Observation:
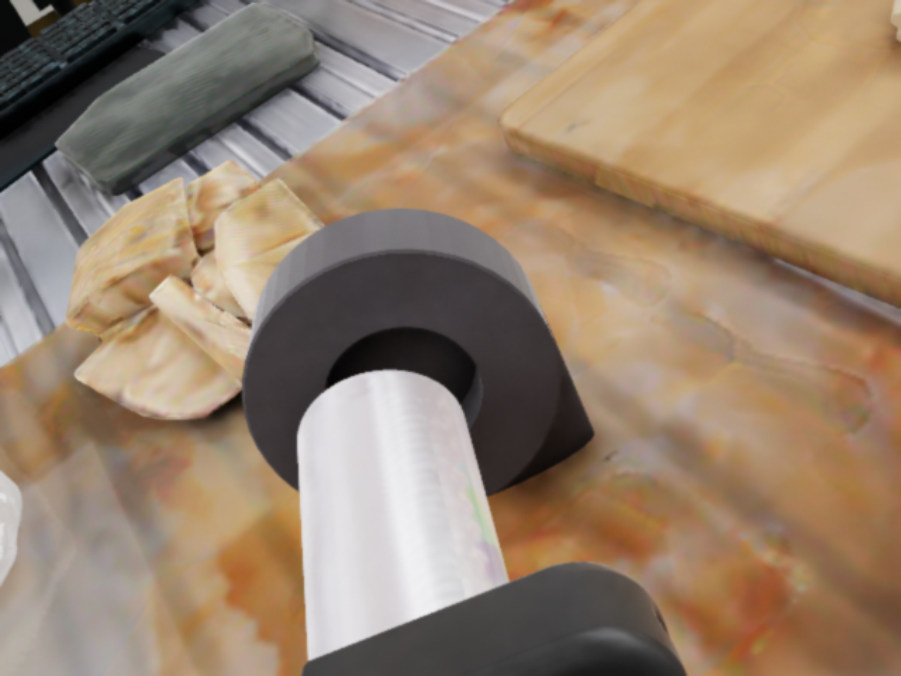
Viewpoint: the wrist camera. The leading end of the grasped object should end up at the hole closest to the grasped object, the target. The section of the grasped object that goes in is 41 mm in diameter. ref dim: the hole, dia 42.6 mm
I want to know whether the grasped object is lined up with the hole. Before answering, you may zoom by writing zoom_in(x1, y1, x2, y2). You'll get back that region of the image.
zoom_in(140, 116, 700, 676)
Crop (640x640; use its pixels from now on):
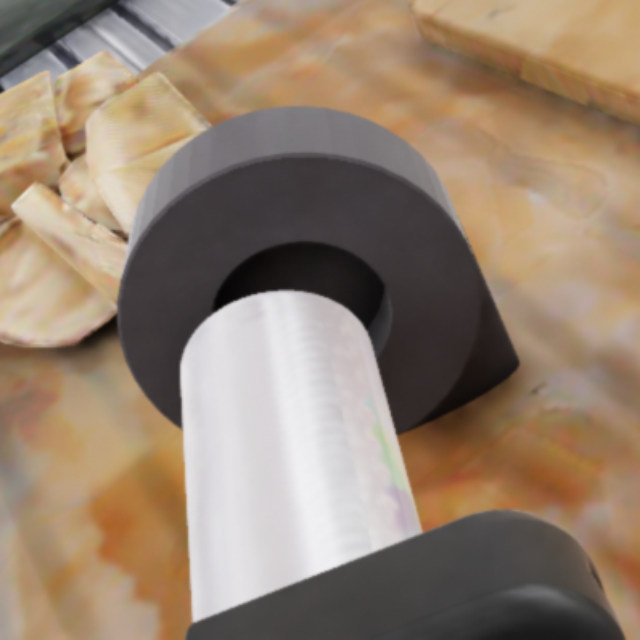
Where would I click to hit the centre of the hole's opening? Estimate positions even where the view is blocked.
x=302, y=321
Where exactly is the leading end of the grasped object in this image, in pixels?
x=277, y=363
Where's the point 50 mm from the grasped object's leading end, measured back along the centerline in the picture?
x=307, y=552
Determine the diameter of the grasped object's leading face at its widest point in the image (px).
193 px
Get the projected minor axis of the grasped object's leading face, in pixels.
142 px
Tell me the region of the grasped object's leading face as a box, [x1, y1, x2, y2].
[180, 287, 371, 432]
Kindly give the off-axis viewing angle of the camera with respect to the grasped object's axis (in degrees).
42°
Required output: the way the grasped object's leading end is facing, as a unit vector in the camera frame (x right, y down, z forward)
[-0.16, -0.59, 0.79]
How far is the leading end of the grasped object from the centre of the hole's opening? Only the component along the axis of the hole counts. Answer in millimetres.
24.5 mm
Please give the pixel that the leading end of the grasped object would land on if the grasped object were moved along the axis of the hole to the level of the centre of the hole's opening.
x=274, y=304
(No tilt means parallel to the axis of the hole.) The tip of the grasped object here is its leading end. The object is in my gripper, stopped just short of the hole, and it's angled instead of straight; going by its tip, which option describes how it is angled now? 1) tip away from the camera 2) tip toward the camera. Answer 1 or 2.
2
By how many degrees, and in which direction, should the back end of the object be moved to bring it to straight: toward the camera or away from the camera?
8°, toward the camera
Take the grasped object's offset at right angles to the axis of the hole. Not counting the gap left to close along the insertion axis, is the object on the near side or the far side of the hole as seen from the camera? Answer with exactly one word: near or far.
near
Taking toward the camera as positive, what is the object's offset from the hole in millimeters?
5.3 mm
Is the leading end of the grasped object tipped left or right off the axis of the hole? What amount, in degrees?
Left, 4°
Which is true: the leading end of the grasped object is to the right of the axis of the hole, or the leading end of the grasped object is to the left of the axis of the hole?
Left
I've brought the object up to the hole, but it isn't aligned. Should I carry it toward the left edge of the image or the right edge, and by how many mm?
The right edge, 6.2 mm
